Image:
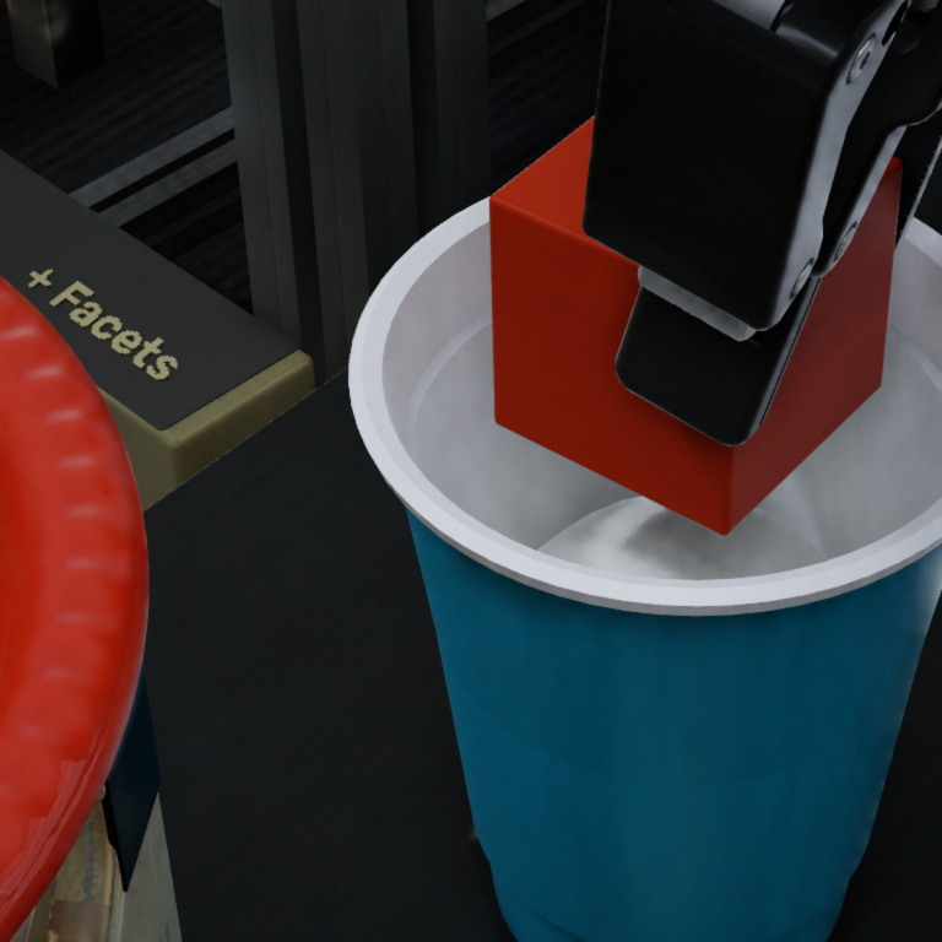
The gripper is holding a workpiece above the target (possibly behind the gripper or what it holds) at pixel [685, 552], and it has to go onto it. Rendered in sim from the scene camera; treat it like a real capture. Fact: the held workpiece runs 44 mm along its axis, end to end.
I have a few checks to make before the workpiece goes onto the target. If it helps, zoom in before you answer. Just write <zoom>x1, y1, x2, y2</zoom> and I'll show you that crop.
<zoom>362, 140, 942, 720</zoom>
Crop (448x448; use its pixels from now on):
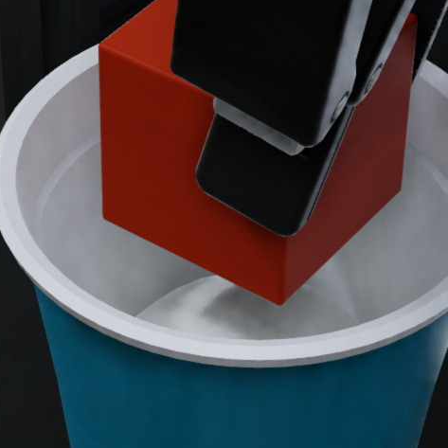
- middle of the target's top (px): (249, 318)
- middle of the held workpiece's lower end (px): (252, 205)
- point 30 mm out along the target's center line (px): (253, 210)
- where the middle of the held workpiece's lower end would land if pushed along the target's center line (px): (249, 290)
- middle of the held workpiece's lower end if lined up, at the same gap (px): (252, 232)
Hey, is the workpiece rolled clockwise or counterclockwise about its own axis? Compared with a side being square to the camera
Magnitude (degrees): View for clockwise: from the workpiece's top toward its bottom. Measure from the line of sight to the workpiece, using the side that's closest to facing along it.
33.6° clockwise
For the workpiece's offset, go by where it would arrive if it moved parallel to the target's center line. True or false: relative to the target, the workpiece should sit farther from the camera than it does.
False
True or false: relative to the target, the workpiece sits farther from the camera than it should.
True
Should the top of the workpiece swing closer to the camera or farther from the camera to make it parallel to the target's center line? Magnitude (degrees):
1.4° closer
